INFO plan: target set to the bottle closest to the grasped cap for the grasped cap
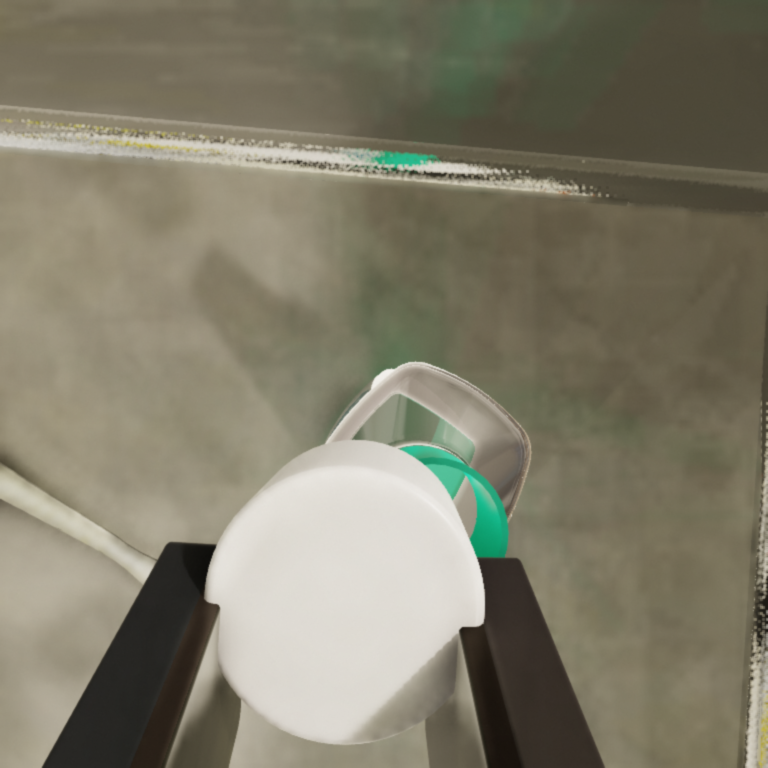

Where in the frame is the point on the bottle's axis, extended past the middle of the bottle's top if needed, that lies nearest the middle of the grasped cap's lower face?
[449, 563]
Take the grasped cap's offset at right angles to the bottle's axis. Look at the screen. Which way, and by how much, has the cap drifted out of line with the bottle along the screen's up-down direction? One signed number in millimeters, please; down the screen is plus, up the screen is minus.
-2.0 mm
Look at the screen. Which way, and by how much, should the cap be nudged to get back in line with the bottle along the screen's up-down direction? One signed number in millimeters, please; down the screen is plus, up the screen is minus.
+2.0 mm
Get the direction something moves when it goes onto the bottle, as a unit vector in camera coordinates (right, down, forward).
[-0.07, 0.00, 1.00]
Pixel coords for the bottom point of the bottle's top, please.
[432, 613]
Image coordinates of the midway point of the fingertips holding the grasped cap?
[344, 627]
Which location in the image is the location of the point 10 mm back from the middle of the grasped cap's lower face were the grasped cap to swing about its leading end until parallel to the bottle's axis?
[357, 574]
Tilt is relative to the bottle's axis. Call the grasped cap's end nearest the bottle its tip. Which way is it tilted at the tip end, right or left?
right
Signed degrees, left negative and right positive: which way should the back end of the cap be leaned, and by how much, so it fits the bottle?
+4°
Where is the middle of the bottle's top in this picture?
[432, 534]
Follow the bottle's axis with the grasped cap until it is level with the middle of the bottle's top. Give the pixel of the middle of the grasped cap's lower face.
[353, 520]
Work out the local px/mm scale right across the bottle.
7.6
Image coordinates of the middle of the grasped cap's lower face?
[355, 547]
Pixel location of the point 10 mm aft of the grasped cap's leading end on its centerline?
[349, 576]
